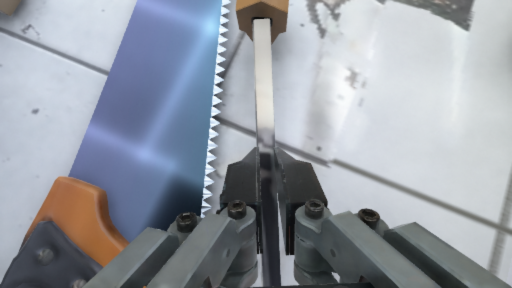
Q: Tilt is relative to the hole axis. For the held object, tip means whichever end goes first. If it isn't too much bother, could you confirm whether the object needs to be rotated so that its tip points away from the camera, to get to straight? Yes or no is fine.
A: Yes
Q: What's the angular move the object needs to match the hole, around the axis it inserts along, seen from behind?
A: 8 degrees counterclockwise
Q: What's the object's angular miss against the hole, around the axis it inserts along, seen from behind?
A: 8 degrees clockwise
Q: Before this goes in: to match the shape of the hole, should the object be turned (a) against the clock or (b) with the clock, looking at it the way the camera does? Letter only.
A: a
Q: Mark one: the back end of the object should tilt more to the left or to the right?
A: left
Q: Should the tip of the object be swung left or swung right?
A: It should be swung right.
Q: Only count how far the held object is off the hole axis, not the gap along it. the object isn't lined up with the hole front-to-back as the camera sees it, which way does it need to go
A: back, away from the camera
